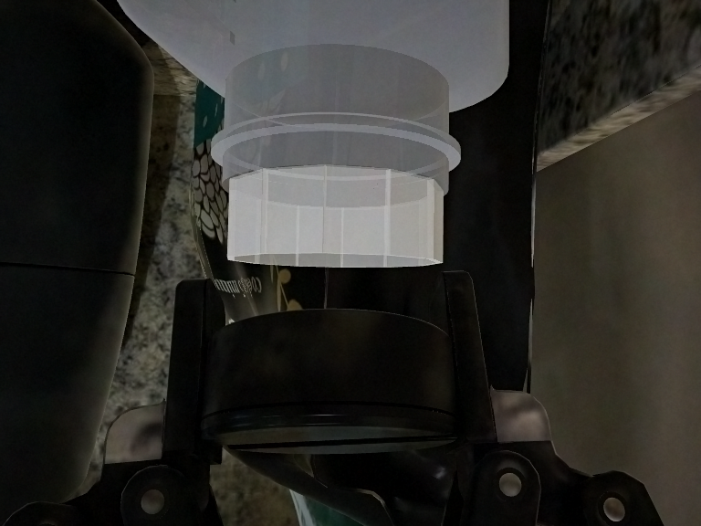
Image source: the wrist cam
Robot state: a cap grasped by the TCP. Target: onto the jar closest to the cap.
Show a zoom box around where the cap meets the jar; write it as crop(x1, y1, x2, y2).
crop(120, 96, 550, 526)
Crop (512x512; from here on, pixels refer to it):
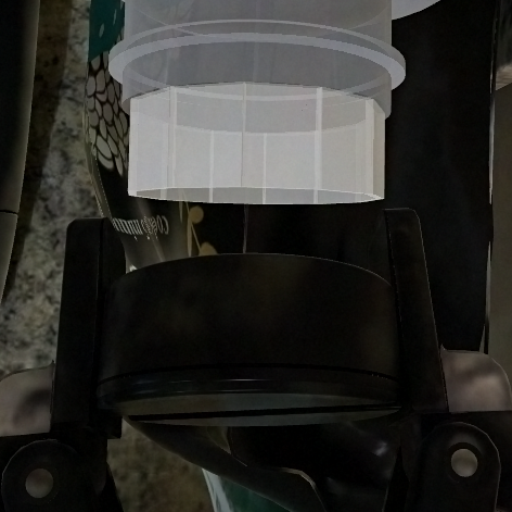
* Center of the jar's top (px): (255, 197)
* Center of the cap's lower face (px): (251, 298)
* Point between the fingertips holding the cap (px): (246, 216)
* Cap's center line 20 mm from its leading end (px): (250, 410)
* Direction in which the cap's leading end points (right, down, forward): [-0.01, -0.91, 0.41]
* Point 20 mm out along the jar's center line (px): (253, 306)
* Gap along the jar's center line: 19 mm
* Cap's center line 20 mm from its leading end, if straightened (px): (249, 407)
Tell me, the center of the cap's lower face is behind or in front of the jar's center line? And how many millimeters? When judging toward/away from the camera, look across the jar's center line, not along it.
Hard to tell from this view: probably between 6 mm in front and 8 mm behind. A closer look or another angle would help.
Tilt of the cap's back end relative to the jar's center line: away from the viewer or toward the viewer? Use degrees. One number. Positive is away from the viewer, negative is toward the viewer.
-21
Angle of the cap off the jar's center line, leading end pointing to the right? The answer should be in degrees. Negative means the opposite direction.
-1
